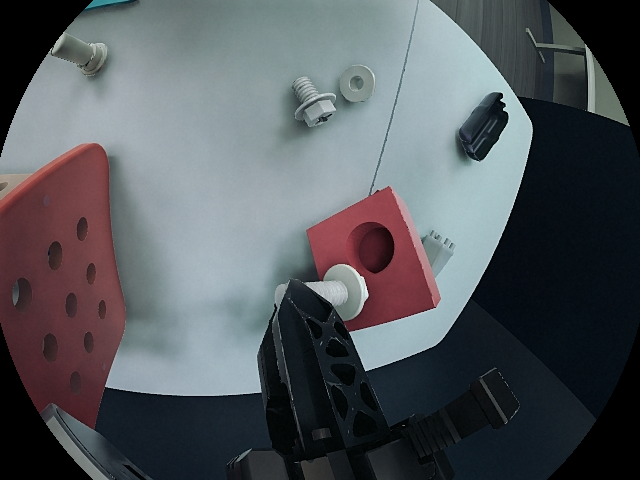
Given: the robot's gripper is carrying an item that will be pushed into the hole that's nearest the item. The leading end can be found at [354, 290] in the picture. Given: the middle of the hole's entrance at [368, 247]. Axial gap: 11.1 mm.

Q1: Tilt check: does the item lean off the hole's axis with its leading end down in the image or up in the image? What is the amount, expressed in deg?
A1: 2° up
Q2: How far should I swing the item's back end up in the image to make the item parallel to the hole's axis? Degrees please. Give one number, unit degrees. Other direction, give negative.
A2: 2
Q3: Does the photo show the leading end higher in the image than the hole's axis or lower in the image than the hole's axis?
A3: Lower
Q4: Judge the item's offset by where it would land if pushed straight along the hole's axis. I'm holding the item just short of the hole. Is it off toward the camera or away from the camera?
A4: It's off away from the camera.
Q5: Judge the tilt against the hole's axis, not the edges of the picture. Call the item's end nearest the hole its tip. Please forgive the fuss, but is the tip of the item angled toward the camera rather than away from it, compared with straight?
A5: Yes
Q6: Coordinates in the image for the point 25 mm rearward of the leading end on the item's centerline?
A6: [325, 294]
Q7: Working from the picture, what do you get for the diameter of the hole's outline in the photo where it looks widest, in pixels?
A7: 53
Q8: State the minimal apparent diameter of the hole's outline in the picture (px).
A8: 48
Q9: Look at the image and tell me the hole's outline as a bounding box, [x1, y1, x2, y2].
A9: [345, 221, 394, 274]
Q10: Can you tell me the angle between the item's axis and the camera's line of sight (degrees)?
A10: 41
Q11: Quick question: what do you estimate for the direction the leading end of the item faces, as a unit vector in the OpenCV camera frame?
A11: [0.75, 0.07, 0.65]
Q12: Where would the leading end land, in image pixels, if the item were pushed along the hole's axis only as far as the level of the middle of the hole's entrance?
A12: [361, 289]
